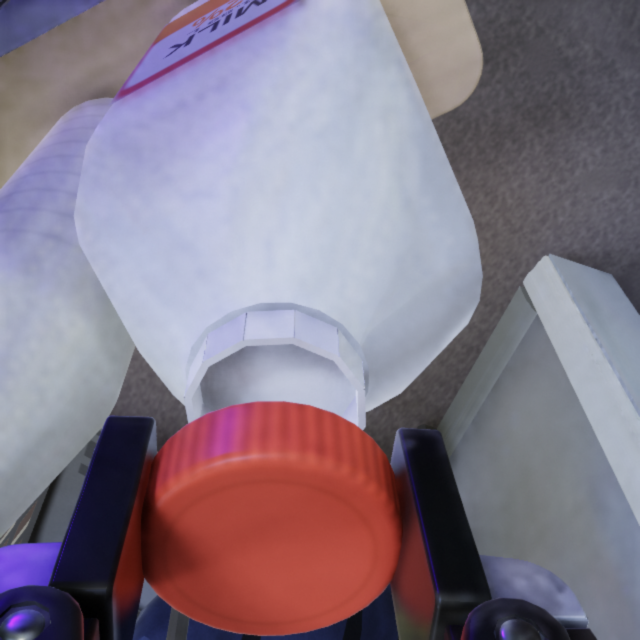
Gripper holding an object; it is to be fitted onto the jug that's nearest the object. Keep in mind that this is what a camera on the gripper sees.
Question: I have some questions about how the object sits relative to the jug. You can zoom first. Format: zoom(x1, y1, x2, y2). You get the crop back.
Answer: zoom(70, 170, 440, 540)
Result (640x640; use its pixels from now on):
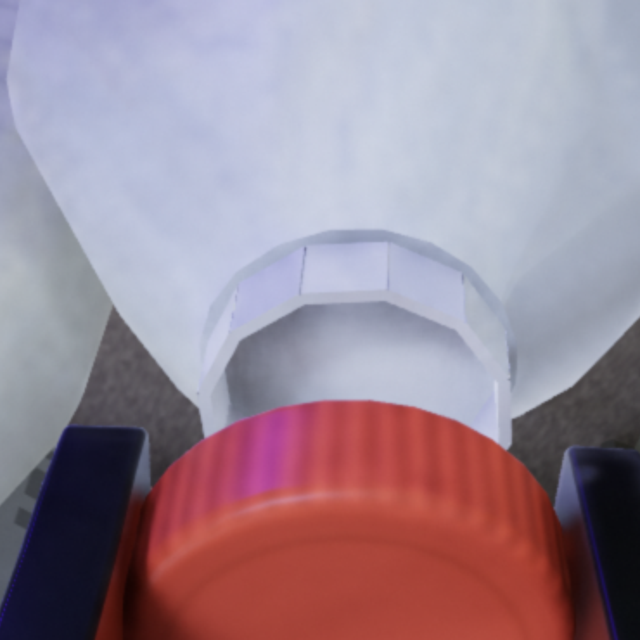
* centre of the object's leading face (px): x=349, y=558
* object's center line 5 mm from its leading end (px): x=348, y=599
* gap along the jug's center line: 22.3 mm
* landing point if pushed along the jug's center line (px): x=356, y=405
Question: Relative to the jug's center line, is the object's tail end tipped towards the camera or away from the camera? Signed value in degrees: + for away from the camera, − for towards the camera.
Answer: 0
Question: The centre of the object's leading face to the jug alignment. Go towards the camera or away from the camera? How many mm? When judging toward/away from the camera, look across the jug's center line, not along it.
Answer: away, 1.9 mm
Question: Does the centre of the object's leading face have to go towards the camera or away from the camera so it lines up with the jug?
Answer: away
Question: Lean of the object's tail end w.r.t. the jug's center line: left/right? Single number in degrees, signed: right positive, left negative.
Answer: 1
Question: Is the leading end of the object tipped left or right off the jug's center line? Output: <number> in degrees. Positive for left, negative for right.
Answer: 1
